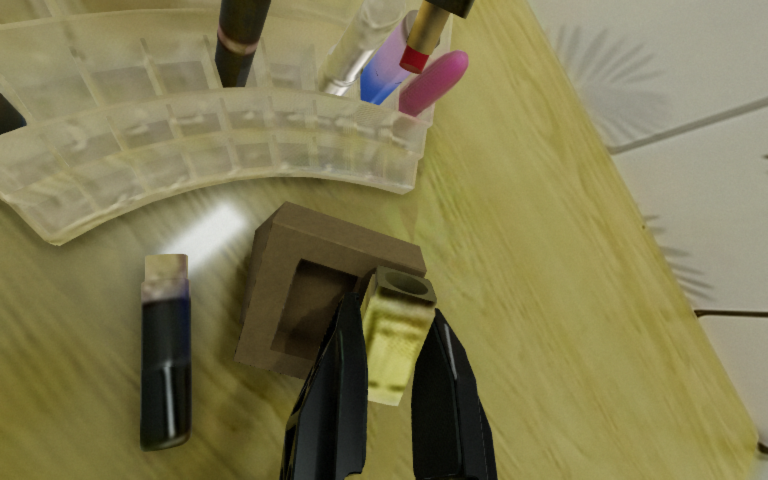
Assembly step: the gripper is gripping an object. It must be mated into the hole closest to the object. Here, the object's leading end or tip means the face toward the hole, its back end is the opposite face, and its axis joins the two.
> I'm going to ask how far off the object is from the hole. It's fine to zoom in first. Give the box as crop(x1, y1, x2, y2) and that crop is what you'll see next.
crop(160, 60, 580, 480)
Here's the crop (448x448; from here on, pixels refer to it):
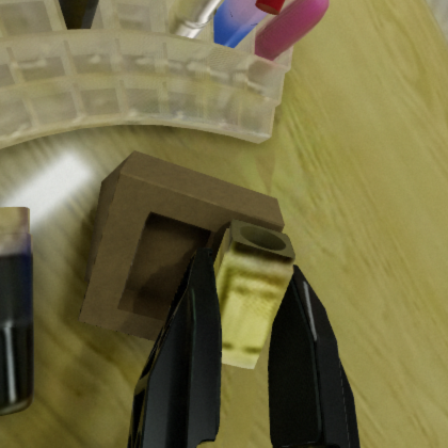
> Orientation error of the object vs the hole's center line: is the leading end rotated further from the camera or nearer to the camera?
Further
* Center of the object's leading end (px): (240, 276)
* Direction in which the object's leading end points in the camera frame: [-0.05, -0.29, 0.96]
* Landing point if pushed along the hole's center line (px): (240, 270)
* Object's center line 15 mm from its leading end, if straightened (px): (242, 303)
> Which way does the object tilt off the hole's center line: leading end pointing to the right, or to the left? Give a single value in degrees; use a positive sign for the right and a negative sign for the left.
0
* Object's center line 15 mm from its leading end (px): (243, 299)
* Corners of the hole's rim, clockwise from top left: (148, 210), (217, 232), (179, 326), (116, 308)
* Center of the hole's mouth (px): (164, 272)
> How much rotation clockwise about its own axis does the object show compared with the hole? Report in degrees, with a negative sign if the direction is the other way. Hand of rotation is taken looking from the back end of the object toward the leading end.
-2
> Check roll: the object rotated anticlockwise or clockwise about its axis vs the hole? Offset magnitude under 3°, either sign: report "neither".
neither
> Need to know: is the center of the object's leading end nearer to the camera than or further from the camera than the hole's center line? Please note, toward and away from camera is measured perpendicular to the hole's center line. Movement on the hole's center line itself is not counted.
Nearer
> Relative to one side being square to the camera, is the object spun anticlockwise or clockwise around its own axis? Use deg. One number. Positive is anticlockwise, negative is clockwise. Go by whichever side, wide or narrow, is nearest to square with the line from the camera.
-24
